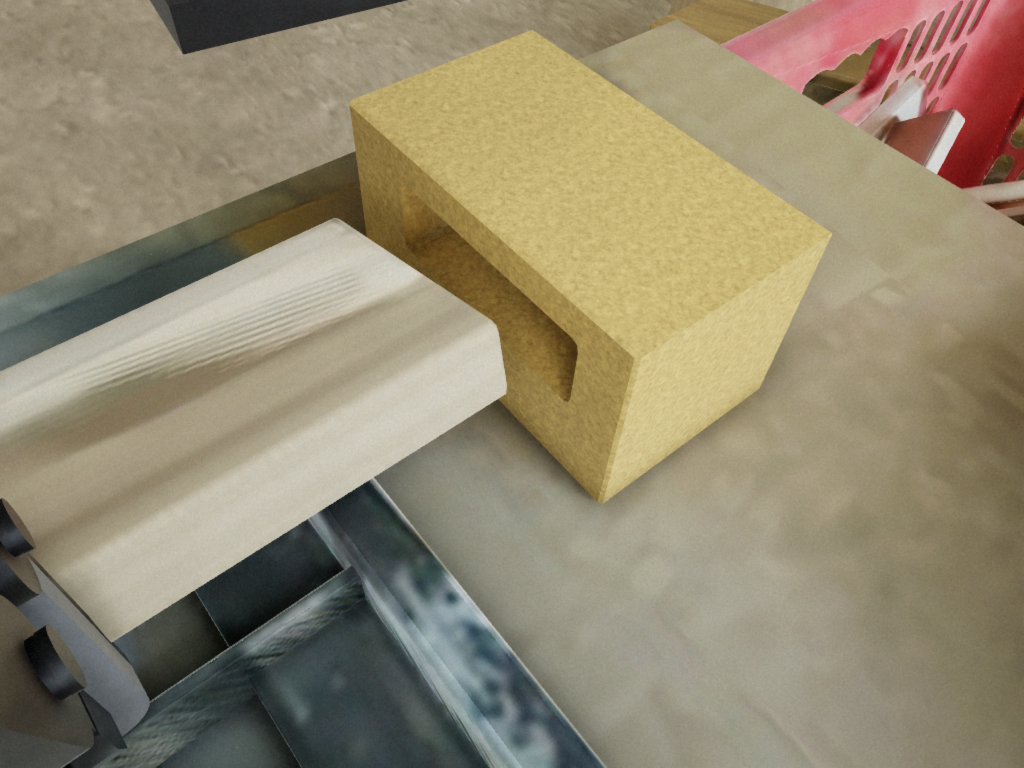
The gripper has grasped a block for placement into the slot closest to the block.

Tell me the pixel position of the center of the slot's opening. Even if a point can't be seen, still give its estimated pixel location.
(481, 289)

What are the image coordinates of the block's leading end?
(415, 298)

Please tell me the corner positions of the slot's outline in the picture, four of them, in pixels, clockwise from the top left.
(400, 180), (579, 344), (569, 406), (405, 246)

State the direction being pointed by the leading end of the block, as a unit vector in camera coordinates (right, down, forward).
[0.77, -0.48, 0.42]

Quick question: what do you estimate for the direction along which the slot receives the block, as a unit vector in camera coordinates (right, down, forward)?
[0.78, -0.48, 0.41]

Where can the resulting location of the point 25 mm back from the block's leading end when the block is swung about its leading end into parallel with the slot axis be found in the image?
(279, 369)

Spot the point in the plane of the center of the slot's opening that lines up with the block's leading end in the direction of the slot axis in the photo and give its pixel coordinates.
(481, 263)

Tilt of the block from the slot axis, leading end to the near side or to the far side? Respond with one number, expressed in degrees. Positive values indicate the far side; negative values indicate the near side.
1

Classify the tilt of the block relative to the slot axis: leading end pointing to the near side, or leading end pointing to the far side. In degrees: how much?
1° to the far side

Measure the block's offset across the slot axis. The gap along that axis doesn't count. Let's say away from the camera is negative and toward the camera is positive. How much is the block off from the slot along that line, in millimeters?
+4.6 mm

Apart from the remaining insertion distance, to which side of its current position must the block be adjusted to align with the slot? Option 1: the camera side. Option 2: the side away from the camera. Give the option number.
2

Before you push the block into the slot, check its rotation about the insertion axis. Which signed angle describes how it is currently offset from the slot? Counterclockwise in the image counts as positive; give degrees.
+14°

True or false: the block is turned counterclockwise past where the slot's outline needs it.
True
